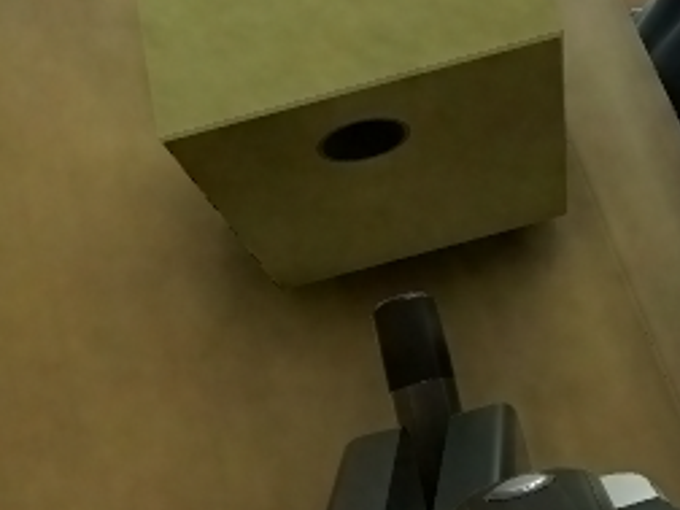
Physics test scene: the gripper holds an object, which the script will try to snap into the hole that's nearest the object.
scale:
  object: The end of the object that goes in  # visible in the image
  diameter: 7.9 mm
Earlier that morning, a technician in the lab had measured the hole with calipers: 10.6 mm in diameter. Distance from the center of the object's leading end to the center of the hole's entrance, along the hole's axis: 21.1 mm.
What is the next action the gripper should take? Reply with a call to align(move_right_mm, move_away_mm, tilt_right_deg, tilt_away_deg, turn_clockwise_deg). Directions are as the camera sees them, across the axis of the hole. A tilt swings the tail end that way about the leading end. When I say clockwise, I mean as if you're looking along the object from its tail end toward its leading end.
align(-0.1, -0.4, 0, -6, 0)

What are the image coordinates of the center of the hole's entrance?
[363, 140]

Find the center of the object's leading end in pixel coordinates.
[402, 300]

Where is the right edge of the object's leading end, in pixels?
[434, 291]

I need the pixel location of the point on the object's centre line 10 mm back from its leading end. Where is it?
[421, 383]

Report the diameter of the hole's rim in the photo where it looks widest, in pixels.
85

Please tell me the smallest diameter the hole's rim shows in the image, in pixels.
36

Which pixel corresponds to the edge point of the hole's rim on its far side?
[367, 157]

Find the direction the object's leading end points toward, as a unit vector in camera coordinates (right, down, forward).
[-0.24, -0.92, 0.32]

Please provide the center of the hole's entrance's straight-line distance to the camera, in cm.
15.0 cm

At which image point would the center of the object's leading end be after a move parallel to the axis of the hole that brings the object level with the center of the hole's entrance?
[364, 141]
